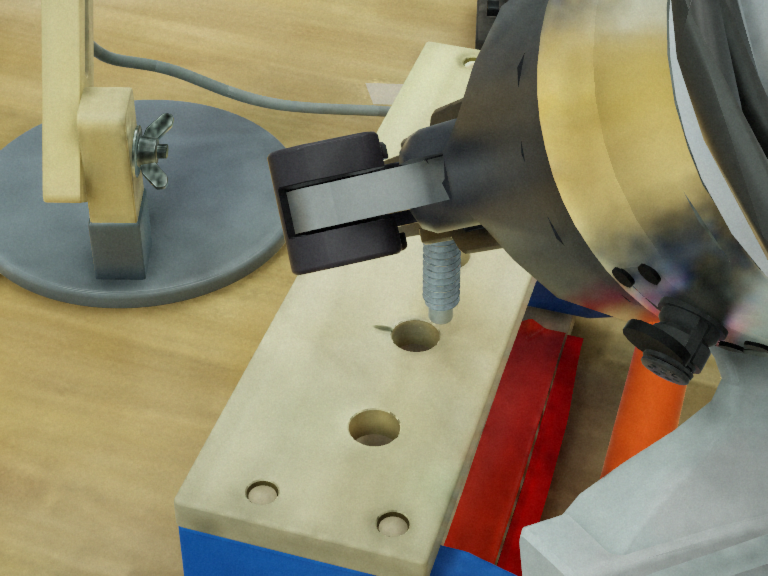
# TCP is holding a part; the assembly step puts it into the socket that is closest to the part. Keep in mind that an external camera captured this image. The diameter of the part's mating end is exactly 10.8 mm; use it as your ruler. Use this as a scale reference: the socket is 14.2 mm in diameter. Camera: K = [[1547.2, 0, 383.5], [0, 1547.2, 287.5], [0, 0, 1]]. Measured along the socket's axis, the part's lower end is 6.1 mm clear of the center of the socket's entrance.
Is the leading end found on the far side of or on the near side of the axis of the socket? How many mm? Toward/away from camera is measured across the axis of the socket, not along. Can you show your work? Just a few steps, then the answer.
Leading end at (440, 317), socket at (415, 335)
Gap along the axis ≈ 6.1 mm
Pushed straight in, it lands at (439, 332)
Its miss has a component of 3.4 px to the far side
Scale that way ≈ 2.23 px/mm
Offset = 3.4 / 2.23 = 1.5 mm
So: Far side, 1.5 mm
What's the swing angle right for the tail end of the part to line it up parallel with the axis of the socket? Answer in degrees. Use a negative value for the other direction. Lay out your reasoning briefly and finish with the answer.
Leading end at (440, 317)
20 mm back along its center line: (441, 265)
If it were straight, that would be at (443, 265)
The difference has a component of 1.5 px left
At about 3.47 px/mm, that's 1.5 / 3.47 = 0.4 mm
Its tail end leans asin(0.4 / 20) = 1° that way, so its leading end points right
So: 1
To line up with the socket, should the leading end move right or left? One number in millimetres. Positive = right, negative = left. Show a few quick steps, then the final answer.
Leading end at (440, 317), socket at (415, 335)
Gap along the axis ≈ 6.1 mm
Pushed straight in, it lands at (439, 332)
Its miss has a component of 24.3 px right
Scale that way ≈ 3.34 px/mm
Offset = 24.3 / 3.34 = 7.3 mm
So: -7.3
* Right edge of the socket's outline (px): (439, 336)
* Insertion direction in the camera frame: [-0.01, 0.76, 0.64]
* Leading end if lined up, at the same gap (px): (416, 319)
